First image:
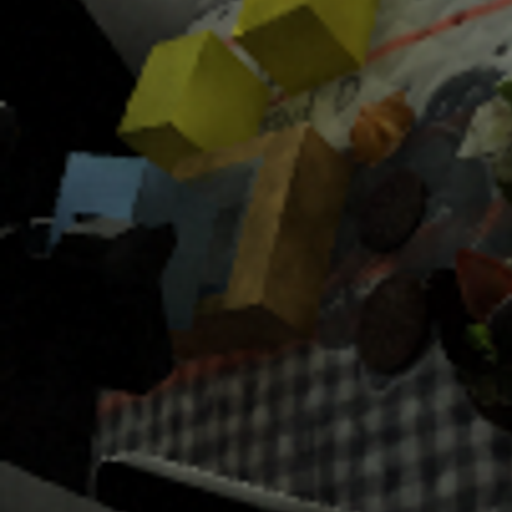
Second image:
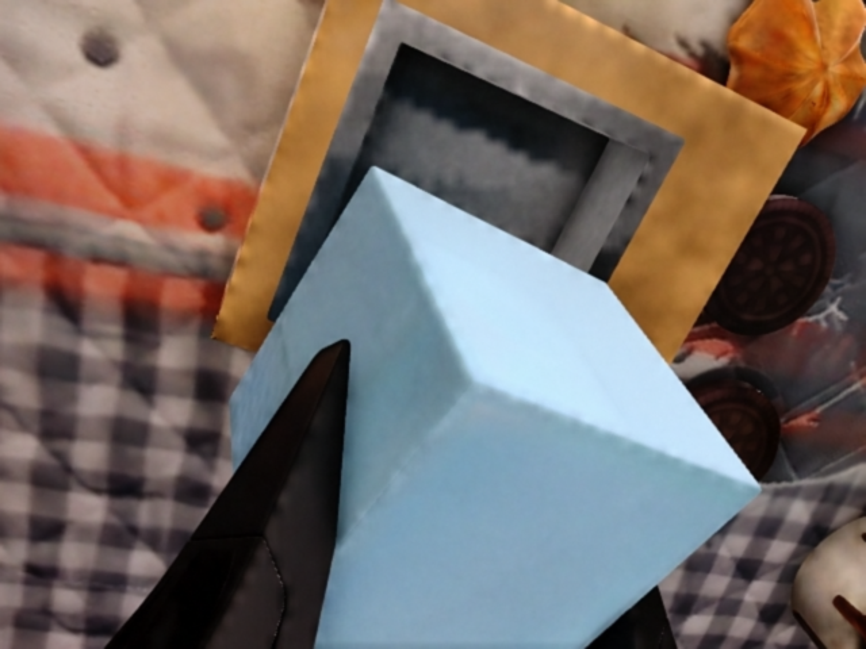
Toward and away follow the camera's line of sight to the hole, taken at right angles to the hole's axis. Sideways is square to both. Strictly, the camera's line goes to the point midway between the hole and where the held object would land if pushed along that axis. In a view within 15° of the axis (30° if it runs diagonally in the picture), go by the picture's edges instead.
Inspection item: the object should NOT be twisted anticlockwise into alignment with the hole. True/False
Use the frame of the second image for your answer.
False

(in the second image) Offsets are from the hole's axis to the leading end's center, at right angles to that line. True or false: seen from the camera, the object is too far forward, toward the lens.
False

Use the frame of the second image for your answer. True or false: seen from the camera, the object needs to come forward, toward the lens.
True

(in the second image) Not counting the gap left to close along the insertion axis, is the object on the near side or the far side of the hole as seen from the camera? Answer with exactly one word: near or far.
far

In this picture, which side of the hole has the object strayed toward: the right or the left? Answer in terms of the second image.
It has strayed toward the left.

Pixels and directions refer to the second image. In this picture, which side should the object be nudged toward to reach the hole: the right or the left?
It should be nudged toward the right.

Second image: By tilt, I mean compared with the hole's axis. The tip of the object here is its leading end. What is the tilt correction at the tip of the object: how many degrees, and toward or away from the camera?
15° away from the camera

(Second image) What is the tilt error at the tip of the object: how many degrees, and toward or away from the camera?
15° toward the camera
